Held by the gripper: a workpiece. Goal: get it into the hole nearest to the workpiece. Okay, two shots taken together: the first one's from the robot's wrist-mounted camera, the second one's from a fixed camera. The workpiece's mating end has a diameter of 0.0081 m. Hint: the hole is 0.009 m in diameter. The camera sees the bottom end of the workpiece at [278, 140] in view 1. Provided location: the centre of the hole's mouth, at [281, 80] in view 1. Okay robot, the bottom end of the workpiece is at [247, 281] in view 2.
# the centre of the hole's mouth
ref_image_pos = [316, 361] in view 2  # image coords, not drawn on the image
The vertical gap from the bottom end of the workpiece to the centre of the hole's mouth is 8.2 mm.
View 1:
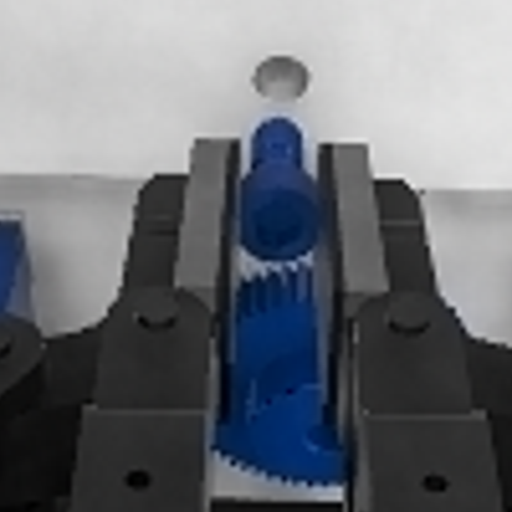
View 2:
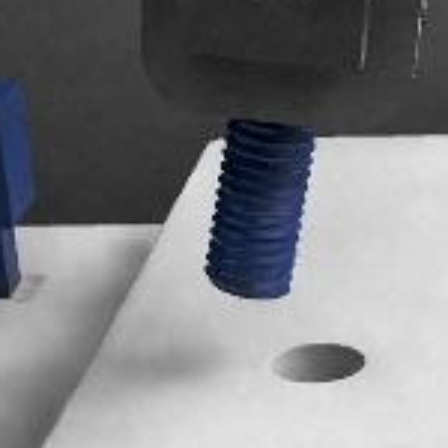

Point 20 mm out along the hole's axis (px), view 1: [278, 157]
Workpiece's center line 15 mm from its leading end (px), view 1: [277, 183]
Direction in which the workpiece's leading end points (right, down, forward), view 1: [-0.05, -0.47, 0.88]
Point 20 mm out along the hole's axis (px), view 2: [305, 159]
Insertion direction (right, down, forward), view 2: [0.03, 0.90, 0.43]
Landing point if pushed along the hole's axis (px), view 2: [252, 361]
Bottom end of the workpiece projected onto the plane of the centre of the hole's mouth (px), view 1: [279, 110]
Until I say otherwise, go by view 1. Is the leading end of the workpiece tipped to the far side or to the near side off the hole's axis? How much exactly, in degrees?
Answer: Far side, 13°
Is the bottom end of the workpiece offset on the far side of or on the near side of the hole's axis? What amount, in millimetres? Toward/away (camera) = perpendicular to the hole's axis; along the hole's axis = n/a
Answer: Far side, 6.1 mm
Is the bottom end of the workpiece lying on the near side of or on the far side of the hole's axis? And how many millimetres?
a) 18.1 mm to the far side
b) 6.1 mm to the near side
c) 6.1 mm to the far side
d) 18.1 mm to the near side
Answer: c
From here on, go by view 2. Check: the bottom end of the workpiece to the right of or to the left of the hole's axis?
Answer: Left
